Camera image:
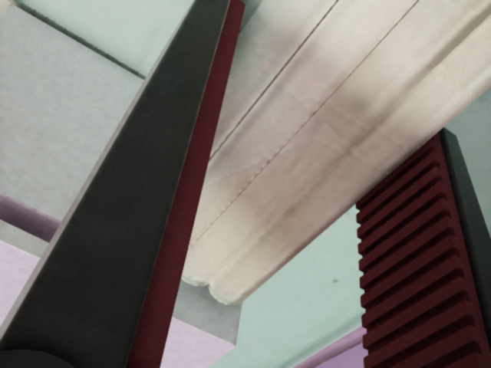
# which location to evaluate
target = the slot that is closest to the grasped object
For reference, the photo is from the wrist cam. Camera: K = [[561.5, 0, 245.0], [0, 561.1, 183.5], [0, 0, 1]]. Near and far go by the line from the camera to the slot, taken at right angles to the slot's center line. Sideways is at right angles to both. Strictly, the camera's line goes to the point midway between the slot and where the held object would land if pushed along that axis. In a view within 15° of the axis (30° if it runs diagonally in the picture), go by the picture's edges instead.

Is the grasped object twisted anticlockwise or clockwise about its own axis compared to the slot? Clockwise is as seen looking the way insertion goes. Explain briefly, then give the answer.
Across its leading end, its midline runs from (100, 217) to (229, 302)
Matched to the slot, that would run from (94, 227) to (231, 292)
So it's rolled about 10° clockwise
Final answer: clockwise
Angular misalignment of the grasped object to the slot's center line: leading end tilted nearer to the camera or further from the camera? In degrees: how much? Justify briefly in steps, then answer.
If it were straight, the grasped object would be seen about 40° from end-on
It's seen about 42° from end-on
Its rear end leans 42 - 40 = 2° further from the camera, so its leading end points nearer to the camera
Final answer: nearer, 2 deg
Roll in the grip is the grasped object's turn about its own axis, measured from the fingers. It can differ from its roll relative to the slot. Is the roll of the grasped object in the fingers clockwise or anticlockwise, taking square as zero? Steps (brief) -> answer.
Across its leading end, its midline runs from (100, 217) to (229, 302)
Square in the fingers, that would run from (94, 227) to (231, 291)
So it's rolled about 11° clockwise
Final answer: clockwise
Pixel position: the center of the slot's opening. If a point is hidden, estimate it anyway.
(75, 241)
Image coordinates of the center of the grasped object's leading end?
(166, 261)
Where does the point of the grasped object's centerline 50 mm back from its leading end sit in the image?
(275, 138)
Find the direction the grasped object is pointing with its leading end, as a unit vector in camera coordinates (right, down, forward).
[-0.54, 0.59, 0.60]
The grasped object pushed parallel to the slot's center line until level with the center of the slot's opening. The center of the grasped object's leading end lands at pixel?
(145, 283)
